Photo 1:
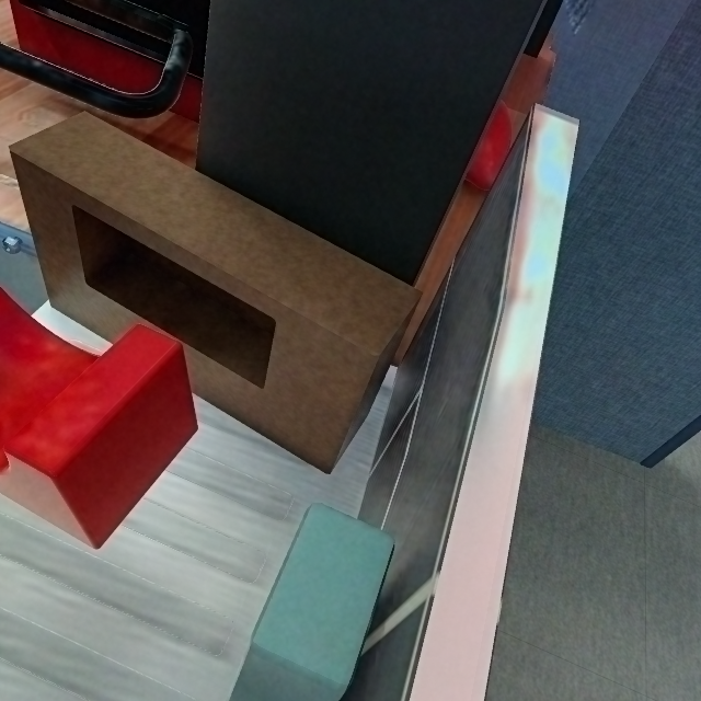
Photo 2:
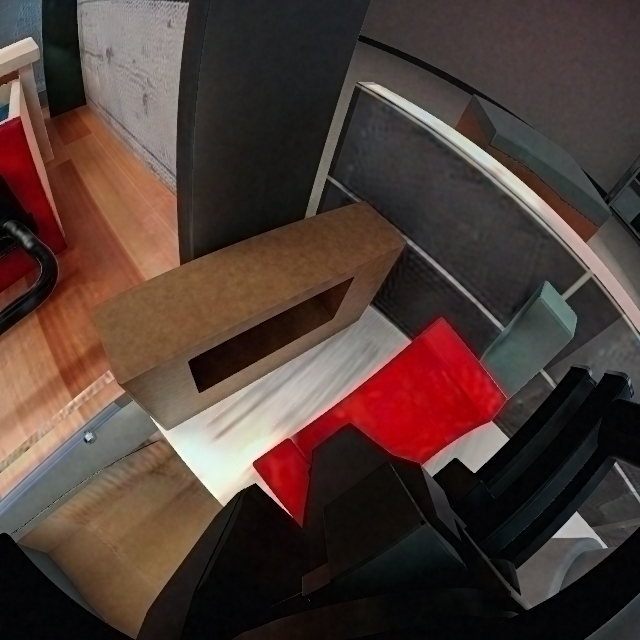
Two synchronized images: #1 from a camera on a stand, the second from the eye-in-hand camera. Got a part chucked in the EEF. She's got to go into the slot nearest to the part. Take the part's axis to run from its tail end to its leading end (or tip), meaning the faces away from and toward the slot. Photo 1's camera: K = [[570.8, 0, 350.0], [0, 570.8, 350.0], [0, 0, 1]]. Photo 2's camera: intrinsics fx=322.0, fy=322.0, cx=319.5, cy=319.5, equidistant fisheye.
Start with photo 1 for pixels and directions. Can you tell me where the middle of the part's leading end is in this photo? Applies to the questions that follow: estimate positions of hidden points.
(70, 329)
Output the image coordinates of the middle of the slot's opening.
(171, 300)
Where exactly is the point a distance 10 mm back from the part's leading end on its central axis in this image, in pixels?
(31, 361)
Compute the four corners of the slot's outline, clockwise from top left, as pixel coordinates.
(70, 202), (276, 320), (263, 390), (85, 284)
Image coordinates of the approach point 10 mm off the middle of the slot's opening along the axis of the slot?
(145, 322)
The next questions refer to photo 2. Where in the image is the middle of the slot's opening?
(275, 335)
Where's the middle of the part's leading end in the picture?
(347, 394)
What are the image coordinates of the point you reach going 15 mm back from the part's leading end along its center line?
(381, 437)
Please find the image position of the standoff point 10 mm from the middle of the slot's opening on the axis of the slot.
(292, 359)
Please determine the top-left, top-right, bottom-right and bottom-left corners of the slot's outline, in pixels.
(187, 361), (355, 275), (333, 318), (199, 393)
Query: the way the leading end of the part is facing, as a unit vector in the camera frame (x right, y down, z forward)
[-0.61, -0.75, 0.25]
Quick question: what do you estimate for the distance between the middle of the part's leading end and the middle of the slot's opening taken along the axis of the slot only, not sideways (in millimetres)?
31
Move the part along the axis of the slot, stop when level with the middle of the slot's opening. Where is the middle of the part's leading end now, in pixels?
(282, 308)
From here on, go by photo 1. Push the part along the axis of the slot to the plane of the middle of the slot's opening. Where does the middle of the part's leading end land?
(170, 252)
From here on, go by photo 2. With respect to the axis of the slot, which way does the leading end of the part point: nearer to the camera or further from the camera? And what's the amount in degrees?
2 degrees nearer
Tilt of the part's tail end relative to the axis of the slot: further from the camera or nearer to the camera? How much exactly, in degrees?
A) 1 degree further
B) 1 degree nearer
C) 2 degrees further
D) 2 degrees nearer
C
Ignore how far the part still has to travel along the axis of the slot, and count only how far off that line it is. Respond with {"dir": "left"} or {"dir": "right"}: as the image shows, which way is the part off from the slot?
{"dir": "right"}
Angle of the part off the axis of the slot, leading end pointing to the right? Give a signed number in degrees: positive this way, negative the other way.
-1
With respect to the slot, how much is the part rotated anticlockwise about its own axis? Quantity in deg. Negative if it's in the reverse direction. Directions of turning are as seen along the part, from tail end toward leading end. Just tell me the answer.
7
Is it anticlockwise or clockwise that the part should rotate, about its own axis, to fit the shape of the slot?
Clockwise
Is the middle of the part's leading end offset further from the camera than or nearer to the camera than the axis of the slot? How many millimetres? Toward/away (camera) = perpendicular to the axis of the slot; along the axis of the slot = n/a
15 mm nearer
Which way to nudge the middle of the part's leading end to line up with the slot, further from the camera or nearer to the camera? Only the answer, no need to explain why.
Further
